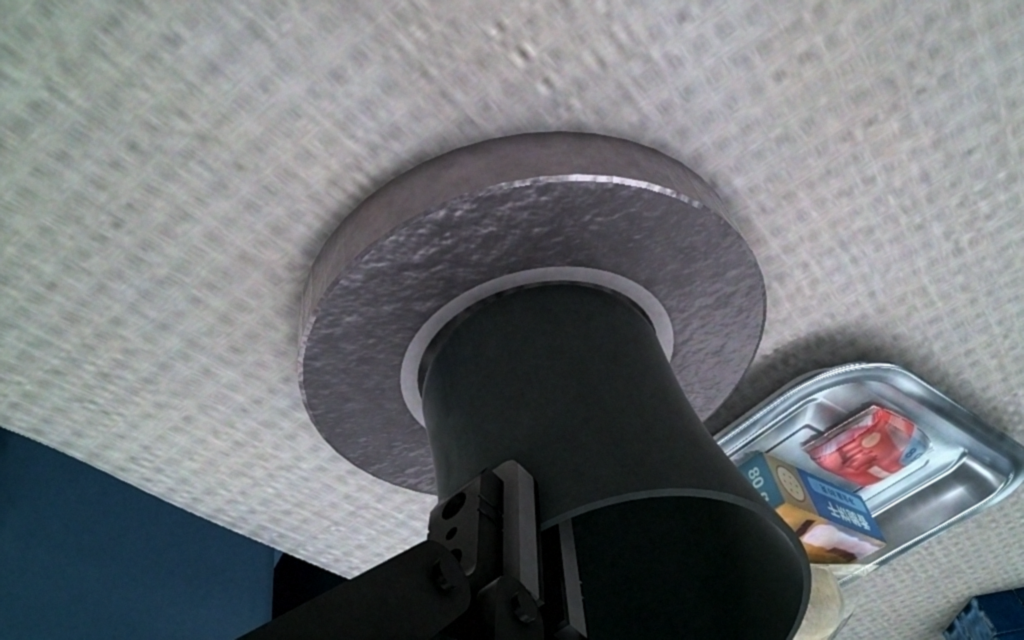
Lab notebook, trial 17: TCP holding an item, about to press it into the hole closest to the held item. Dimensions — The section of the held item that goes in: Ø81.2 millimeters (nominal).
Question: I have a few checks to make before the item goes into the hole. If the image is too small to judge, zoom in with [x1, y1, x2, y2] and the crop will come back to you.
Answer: [230, 80, 790, 640]
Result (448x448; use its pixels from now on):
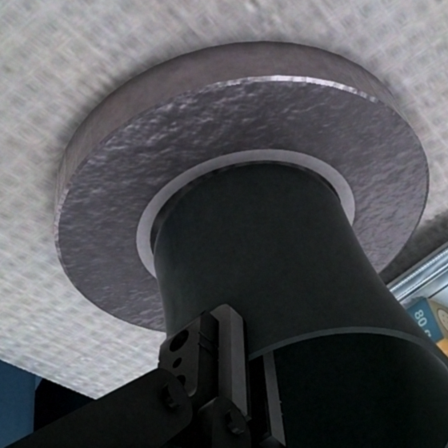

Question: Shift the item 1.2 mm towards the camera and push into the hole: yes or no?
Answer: No. That move goes the wrong way. Swing the item's rear end 4 degrees left and 13 degrees away from the camera, pivoting on its leading end. Shift the item 1.2 mm away from the camera. Then guide it straight in.
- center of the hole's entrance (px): x=247, y=232
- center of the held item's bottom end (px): x=251, y=247
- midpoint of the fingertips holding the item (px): x=221, y=357
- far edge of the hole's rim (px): x=261, y=286
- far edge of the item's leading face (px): x=270, y=315
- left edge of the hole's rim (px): x=153, y=255
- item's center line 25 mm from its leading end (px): x=266, y=285
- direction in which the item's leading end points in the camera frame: [-0.19, -0.51, 0.84]
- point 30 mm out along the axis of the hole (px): x=261, y=289
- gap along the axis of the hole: 9.4 mm
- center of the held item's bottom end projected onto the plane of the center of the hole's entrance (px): x=247, y=230
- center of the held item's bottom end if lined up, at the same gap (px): x=251, y=249
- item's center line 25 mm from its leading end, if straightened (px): x=263, y=297
